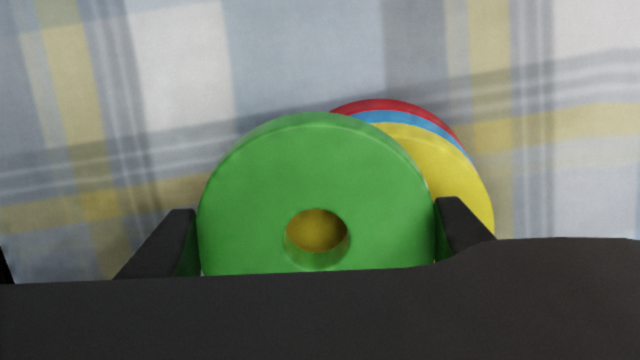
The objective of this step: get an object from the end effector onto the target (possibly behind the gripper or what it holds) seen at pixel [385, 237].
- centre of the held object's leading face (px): (316, 223)
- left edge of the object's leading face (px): (202, 234)
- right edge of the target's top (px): (496, 227)
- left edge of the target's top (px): (276, 248)
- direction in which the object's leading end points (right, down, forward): [0.00, -0.34, 0.94]
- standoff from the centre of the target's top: 6.6 mm
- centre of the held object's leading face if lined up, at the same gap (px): (388, 253)

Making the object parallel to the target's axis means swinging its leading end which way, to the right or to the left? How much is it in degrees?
0 degrees

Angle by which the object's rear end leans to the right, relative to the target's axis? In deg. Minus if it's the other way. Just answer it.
0

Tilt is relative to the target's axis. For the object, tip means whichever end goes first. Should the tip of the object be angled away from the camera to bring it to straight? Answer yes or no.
no

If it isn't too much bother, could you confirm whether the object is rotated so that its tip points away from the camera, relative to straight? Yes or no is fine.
Yes

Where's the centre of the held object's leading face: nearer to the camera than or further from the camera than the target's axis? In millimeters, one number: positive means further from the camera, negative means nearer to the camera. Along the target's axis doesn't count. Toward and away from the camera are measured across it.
-8.0
